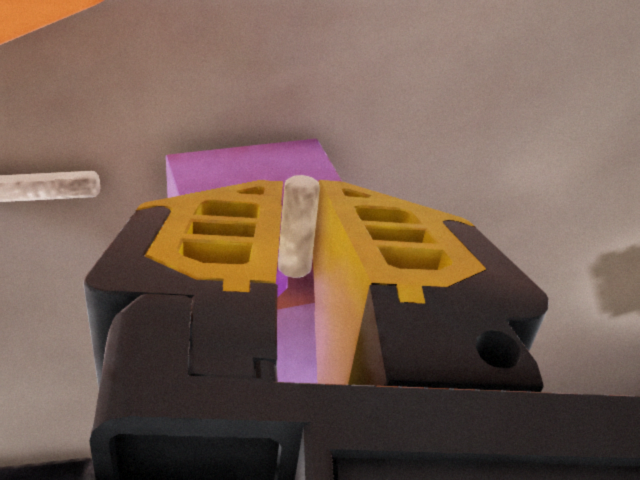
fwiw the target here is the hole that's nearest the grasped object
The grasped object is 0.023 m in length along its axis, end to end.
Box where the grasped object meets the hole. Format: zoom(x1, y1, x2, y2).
zoom(210, 150, 420, 360)
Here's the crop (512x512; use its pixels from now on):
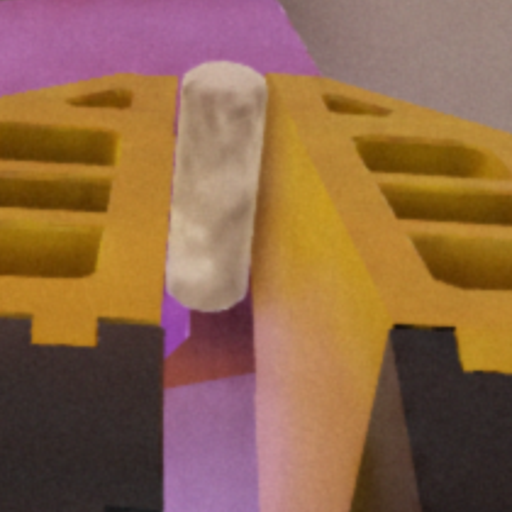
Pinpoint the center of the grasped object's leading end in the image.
(205, 295)
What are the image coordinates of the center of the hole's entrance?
(126, 318)
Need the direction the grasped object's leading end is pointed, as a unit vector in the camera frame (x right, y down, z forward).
[-0.10, 0.87, 0.49]
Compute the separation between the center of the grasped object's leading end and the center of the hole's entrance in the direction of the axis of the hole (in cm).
0.44 cm
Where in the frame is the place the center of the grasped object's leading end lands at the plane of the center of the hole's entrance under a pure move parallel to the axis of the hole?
(201, 328)
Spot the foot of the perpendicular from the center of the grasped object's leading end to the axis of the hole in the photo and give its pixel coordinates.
(128, 285)
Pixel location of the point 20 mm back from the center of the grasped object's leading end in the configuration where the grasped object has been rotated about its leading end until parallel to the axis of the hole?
(222, 130)
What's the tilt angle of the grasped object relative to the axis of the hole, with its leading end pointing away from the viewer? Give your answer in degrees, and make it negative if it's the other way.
-12
